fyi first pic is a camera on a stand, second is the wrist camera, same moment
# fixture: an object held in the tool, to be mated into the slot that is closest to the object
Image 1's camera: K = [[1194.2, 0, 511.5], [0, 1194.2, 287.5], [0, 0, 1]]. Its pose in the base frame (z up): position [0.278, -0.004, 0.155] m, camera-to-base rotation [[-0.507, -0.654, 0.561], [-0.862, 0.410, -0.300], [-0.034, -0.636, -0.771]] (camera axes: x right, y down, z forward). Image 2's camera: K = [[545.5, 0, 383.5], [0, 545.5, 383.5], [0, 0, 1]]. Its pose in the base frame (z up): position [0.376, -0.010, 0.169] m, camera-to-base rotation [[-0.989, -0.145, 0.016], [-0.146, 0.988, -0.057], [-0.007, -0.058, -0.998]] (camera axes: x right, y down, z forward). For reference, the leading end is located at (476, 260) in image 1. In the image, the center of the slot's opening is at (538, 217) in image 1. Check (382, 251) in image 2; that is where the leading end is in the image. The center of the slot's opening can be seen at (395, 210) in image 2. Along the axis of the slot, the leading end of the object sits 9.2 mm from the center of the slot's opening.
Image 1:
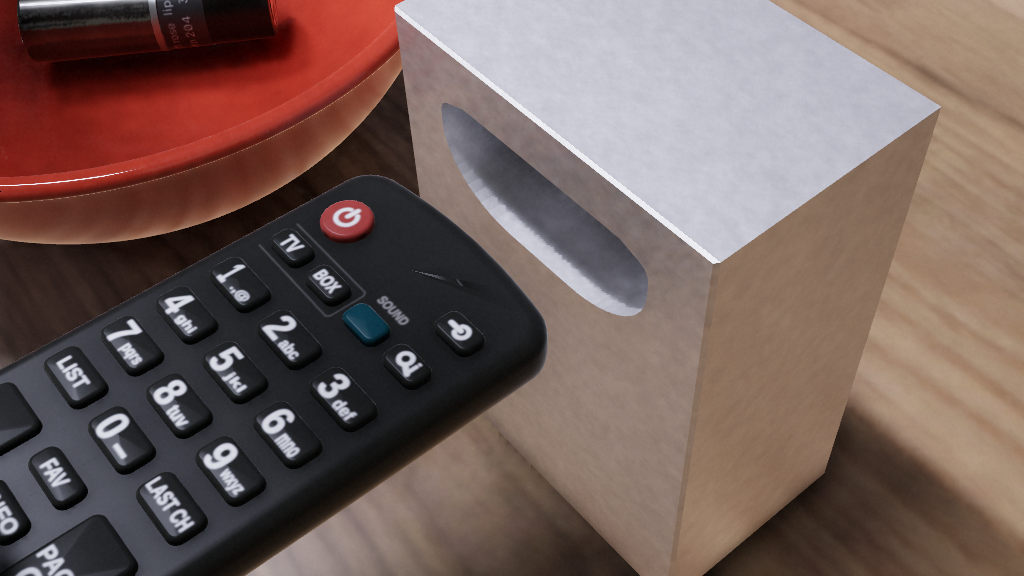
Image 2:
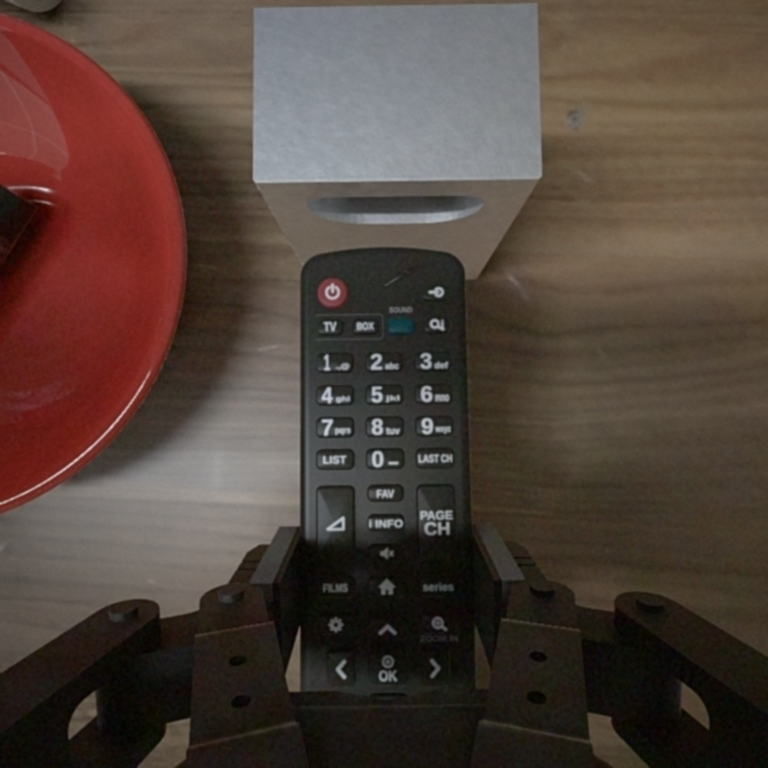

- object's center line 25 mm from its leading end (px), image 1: (339, 349)
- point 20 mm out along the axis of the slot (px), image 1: (430, 285)
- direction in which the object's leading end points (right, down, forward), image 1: [0.77, -0.52, 0.38]
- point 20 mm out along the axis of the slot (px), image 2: (395, 284)
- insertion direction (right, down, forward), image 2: [-0.01, -1.00, 0.06]
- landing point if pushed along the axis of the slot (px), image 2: (382, 218)
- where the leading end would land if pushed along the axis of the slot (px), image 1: (524, 230)
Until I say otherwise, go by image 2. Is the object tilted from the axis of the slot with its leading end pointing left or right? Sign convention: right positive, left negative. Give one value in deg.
0
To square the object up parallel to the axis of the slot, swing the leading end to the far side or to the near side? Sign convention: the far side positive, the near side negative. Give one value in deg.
1
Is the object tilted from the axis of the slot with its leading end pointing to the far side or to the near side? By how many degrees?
1° to the near side
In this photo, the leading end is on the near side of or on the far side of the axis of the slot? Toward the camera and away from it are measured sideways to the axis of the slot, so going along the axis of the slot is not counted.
far side
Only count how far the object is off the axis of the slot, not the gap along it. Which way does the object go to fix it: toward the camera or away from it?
Toward the camera, 5.7 mm.
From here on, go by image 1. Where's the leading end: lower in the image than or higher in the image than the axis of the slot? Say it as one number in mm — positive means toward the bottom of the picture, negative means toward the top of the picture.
0.5
